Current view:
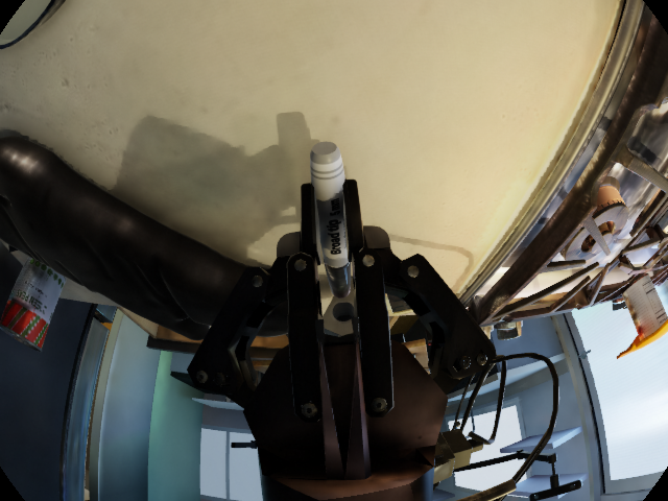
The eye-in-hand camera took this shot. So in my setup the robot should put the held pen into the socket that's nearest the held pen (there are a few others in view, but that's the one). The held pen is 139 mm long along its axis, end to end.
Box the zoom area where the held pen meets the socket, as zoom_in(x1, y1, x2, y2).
zoom_in(290, 210, 400, 320)
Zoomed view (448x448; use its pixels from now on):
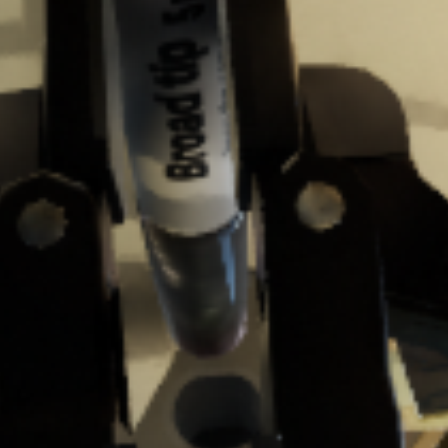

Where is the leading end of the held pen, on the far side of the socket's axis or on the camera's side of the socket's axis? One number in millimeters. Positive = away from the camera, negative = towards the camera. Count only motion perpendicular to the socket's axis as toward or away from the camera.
7.8

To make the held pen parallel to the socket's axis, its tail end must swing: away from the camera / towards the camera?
away

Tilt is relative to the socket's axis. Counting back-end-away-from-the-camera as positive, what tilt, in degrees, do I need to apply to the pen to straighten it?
3 degrees

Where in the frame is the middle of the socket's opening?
(218, 411)

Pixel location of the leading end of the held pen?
(207, 326)

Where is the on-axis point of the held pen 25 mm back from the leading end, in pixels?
(200, 267)

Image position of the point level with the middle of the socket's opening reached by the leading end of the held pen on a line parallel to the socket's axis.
(214, 380)
